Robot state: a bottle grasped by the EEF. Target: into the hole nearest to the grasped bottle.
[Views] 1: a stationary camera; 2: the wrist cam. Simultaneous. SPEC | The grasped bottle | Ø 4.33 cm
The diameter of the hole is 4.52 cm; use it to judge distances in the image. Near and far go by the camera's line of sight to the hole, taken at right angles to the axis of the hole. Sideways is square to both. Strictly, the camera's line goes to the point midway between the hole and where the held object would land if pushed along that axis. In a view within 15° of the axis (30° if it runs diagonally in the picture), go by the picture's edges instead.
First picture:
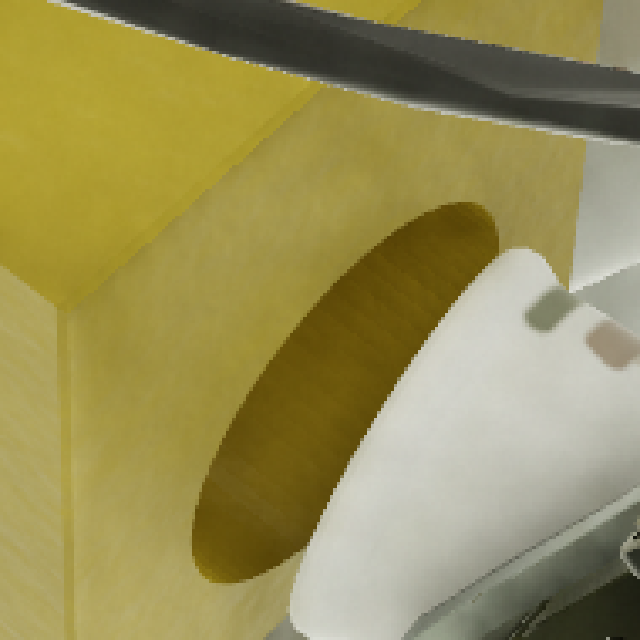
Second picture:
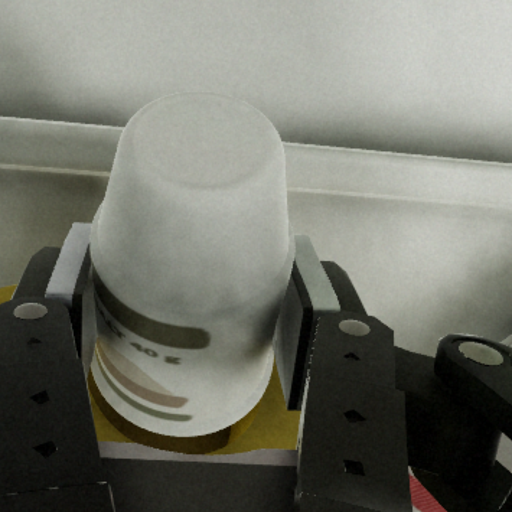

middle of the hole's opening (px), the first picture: [348, 394]
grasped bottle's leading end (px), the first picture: [406, 434]
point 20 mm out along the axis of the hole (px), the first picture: [503, 512]
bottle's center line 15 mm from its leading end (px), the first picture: [537, 514]
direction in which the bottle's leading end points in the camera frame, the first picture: [-0.85, -0.50, 0.16]
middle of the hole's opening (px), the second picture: [176, 366]
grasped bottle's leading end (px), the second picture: [181, 352]
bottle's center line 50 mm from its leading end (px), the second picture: [194, 215]
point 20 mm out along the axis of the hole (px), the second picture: [198, 326]
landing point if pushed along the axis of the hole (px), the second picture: [173, 365]
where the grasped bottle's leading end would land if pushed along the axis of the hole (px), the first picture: [351, 393]
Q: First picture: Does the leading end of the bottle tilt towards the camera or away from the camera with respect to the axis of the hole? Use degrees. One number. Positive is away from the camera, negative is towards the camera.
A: -10.2
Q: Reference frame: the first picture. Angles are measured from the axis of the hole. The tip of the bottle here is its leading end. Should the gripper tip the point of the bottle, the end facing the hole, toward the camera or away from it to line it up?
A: Away from it
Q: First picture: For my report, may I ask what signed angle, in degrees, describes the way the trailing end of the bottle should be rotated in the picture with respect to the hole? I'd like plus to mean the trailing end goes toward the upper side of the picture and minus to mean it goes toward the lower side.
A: -5.7°
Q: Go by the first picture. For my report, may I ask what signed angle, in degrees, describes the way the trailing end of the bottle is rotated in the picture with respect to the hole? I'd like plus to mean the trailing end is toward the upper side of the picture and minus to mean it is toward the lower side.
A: +5.7°
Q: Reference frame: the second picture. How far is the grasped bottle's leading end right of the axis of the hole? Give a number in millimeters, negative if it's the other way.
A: -0.6
